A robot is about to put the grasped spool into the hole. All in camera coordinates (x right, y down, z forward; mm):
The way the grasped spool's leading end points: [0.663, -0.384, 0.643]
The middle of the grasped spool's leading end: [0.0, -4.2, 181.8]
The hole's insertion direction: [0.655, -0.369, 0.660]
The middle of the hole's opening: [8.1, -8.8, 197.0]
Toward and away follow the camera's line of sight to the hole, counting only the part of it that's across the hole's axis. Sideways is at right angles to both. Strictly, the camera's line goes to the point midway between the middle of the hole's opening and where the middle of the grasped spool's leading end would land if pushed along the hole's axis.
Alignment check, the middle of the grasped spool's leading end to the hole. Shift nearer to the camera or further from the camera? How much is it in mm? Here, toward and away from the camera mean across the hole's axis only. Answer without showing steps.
Further, 5.3 mm

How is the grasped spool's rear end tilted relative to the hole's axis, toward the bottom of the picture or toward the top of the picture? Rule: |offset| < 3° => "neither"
neither

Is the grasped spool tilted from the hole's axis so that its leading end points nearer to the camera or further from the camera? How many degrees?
Nearer, 1.3°
